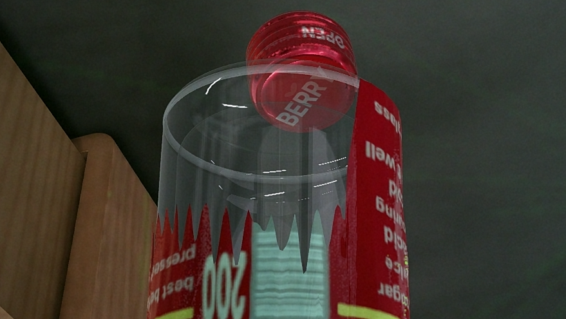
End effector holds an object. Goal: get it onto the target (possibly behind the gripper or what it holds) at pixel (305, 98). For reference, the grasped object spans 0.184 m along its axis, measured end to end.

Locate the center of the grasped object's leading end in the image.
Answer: (282, 115)
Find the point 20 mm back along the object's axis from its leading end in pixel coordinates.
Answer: (280, 194)
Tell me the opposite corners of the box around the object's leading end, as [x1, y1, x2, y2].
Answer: [172, 53, 390, 162]
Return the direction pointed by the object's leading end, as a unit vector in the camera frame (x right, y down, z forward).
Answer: [-0.01, -0.90, 0.44]
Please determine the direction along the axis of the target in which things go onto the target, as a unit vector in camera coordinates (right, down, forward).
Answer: [-0.10, -0.71, 0.69]
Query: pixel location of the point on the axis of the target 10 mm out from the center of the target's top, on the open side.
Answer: (309, 125)
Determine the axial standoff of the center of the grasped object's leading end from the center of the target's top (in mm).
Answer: 11
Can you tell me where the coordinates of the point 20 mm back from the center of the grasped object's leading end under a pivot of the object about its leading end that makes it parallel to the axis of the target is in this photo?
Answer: (288, 177)
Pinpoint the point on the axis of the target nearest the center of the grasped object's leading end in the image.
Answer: (310, 129)
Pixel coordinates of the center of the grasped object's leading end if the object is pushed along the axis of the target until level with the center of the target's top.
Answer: (279, 84)
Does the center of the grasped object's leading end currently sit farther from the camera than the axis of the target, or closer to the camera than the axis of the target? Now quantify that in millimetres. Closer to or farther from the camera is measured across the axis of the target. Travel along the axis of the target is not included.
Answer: 5 mm closer
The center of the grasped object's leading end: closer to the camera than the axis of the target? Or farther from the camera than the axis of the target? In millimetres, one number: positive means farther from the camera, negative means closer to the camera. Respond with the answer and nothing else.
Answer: -5
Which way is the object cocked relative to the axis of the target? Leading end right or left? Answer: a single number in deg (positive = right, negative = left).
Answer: 6
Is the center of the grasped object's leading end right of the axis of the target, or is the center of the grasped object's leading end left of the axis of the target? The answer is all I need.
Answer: left
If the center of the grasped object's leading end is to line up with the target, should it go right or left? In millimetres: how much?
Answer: 6 mm right
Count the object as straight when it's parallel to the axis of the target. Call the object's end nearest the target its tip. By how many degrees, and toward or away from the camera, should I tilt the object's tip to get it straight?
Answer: 18 degrees, away from the camera.
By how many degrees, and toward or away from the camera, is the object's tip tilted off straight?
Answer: 18 degrees, toward the camera.
